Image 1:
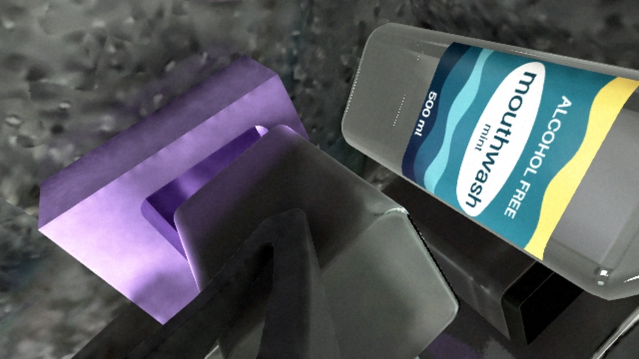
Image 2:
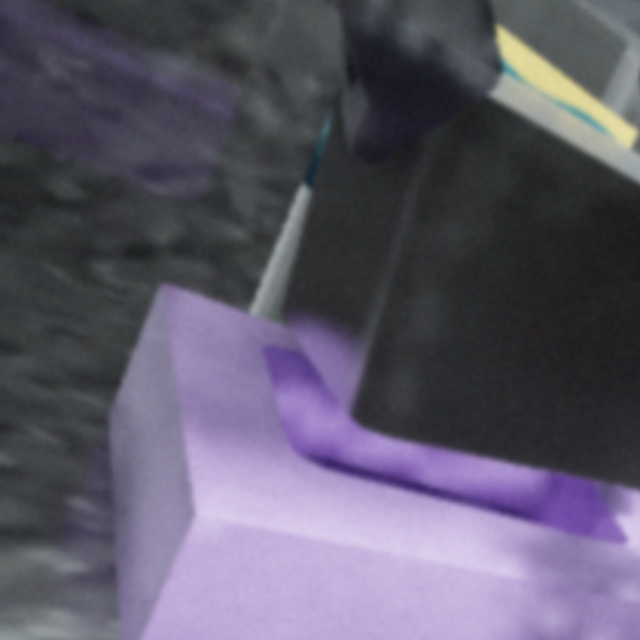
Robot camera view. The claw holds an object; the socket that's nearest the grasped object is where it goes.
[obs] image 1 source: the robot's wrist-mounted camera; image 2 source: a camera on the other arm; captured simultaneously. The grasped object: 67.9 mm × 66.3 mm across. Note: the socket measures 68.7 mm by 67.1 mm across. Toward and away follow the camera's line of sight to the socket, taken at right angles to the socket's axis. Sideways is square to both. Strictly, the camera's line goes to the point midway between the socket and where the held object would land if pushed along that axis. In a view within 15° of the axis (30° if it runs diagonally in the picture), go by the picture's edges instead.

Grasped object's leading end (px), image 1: (268, 212)
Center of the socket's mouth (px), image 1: (237, 211)
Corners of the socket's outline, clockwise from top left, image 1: (133, 206), (262, 119), (316, 214), (216, 289)
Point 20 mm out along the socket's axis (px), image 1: (252, 232)
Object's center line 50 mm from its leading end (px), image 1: (314, 270)
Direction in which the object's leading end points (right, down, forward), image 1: [-0.46, -0.38, 0.80]
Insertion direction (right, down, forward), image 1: [-0.50, -0.44, 0.75]
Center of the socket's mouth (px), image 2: (462, 452)
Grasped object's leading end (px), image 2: (485, 410)
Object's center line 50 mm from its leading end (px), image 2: (541, 255)
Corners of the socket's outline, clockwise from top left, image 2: (259, 337), (570, 446), (634, 549), (293, 461)
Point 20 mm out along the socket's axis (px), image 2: (492, 394)
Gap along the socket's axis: 10.4 mm
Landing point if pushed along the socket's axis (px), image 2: (471, 439)
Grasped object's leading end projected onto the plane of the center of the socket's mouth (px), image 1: (260, 202)
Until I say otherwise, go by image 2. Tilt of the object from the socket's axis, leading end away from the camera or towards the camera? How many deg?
Away, 2 degrees
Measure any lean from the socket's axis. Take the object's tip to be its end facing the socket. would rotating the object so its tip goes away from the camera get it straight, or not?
no
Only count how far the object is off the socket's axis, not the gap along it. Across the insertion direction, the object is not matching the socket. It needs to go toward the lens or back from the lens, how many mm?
Toward the lens, 12.4 mm.
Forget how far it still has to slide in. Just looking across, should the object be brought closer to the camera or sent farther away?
closer
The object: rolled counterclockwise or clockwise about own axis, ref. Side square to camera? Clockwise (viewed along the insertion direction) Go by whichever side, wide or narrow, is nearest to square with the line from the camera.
Counterclockwise
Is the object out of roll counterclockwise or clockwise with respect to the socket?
Counterclockwise
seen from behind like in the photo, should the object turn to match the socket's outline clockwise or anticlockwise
clockwise
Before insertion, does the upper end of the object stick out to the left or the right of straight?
left
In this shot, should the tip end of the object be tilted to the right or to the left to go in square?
It should be tilted to the left.
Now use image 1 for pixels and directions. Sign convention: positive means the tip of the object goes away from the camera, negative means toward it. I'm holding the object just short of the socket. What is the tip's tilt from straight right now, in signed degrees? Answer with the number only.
5
